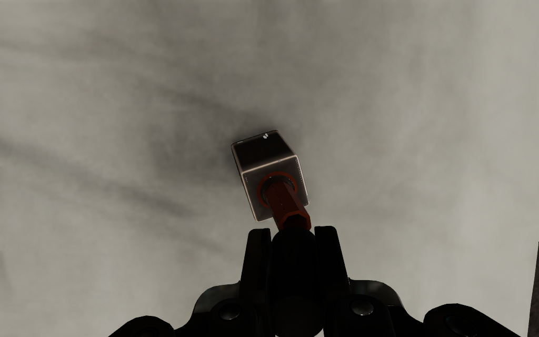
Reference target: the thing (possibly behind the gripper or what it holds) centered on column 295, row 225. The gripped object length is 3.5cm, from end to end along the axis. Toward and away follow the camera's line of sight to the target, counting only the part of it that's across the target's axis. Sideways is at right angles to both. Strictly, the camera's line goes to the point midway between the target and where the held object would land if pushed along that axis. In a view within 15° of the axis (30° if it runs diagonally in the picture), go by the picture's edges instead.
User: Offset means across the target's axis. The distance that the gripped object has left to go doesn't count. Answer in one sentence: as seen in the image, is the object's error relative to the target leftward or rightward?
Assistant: Its error is leftward.
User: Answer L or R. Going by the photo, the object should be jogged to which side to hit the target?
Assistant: R
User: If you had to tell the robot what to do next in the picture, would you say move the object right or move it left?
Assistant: I'd say move it right.
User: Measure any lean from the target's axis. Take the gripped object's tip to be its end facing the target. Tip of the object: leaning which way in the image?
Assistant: Right
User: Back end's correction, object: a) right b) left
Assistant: a
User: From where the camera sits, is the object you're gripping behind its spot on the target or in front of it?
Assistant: Behind
